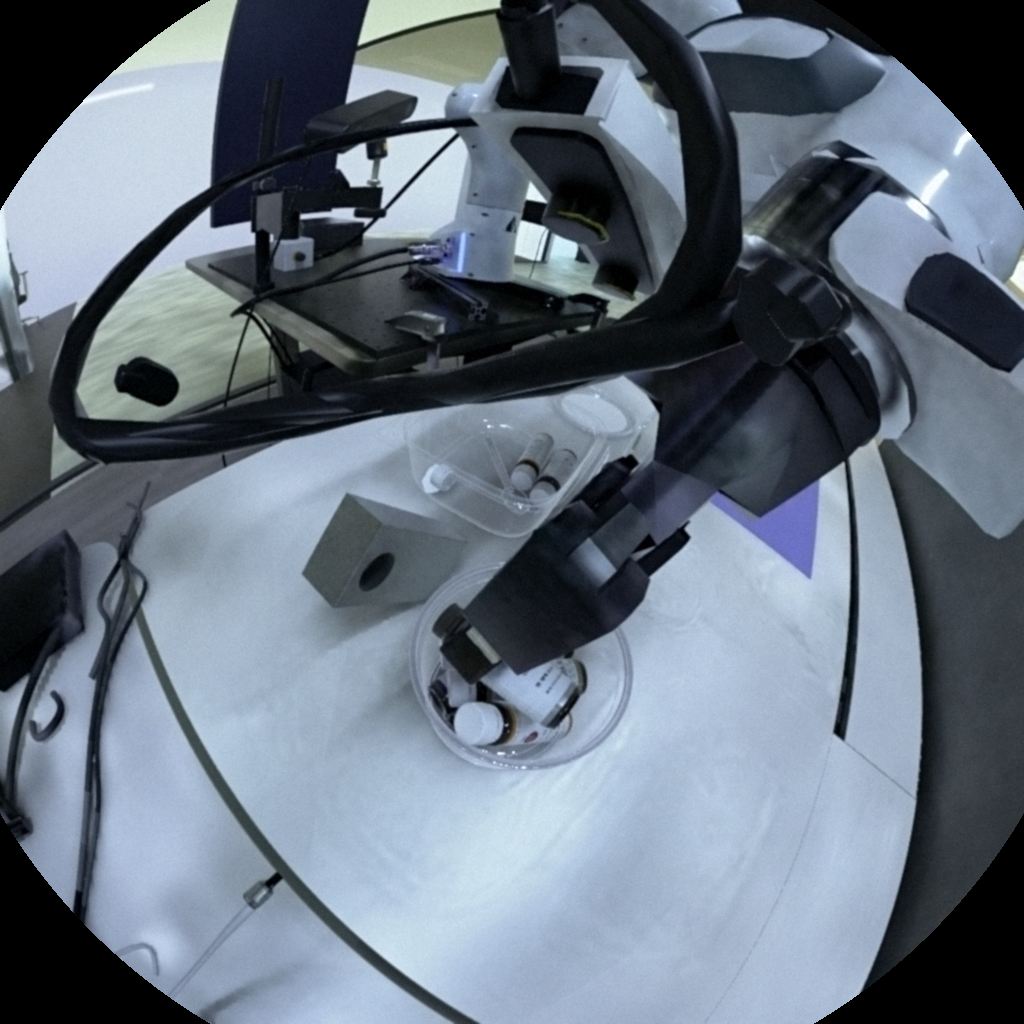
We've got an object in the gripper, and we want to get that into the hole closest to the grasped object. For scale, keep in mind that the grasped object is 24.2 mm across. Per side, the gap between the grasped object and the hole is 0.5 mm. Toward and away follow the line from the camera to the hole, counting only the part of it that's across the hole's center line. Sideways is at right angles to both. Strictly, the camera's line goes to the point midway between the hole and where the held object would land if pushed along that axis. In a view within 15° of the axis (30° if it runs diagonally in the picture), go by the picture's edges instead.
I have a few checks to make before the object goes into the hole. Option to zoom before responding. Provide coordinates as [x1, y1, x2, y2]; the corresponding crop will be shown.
[330, 440, 660, 770]
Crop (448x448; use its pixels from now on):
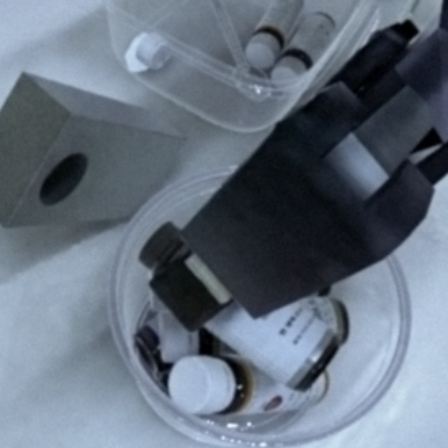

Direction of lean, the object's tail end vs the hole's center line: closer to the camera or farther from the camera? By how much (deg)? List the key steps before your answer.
If it were straight, the object would be seen about 74° from end-on
It's seen about 74° from end-on
Its tail end leans 74 - 74 = 0°
Answer: 0°

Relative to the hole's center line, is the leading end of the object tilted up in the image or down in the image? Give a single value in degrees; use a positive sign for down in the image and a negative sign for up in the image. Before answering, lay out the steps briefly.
Leading end at [155, 242]
50 mm back along its center line: [273, 332]
If it were straight, that would be at [273, 332]
The difference has a component of 0.4 px up in the image
At about 3.05 px/mm, that's 0.4 / 3.05 = 0.1 mm
Its tail end leans asin(0.1 / 50) = 0° that way
Answer: 0

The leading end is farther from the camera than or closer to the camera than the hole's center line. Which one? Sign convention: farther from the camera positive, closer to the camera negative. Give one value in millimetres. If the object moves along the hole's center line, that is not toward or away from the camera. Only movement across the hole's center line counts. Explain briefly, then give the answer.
Leading end at [155, 242], hole at [64, 179]
Gap along the axis ≈ 44.8 mm
Pushed straight in, it lands at [67, 166]
Its miss has a component of 6.7 px closer to the camera
Scale that way ≈ 1.23 px/mm
Offset = 6.7 / 1.23 = 5.4 mm
Answer: -5.4
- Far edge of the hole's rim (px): [75, 189]
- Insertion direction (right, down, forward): [-0.79, -0.54, 0.30]
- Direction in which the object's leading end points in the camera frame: [-0.79, -0.53, 0.30]
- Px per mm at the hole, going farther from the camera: 1.2
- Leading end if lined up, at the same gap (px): [150, 254]
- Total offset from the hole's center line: 7.1 mm
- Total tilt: 0°
